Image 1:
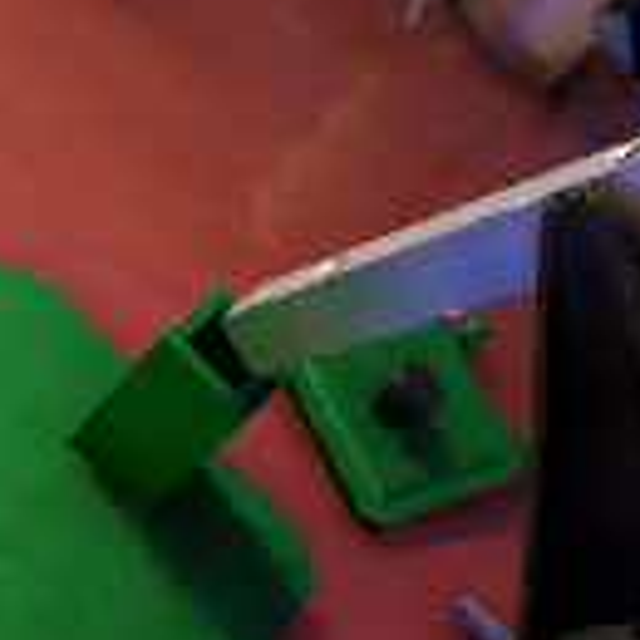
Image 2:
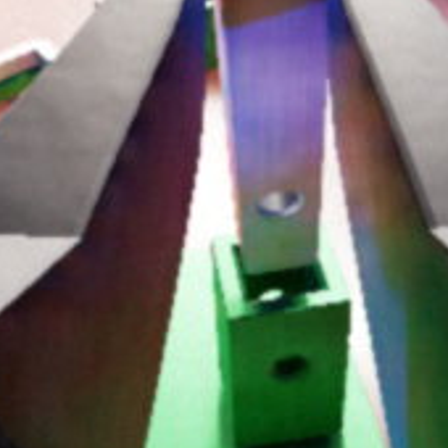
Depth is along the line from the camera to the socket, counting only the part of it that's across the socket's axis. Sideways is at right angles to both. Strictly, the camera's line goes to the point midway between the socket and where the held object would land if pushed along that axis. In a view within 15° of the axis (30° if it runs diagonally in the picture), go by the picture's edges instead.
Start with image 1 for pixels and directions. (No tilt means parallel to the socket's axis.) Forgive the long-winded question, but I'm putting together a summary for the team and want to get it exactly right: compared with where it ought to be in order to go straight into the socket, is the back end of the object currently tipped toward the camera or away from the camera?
Toward

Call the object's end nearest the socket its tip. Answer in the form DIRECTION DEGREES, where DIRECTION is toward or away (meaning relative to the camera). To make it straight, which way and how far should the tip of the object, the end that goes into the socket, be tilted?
toward 4

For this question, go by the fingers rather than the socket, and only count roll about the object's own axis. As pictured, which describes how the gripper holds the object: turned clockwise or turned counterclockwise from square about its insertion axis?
It's held turned counterclockwise from square.

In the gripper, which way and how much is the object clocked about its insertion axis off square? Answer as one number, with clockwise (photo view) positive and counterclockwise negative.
-10°

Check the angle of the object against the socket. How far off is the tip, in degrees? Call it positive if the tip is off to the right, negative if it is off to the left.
-18°
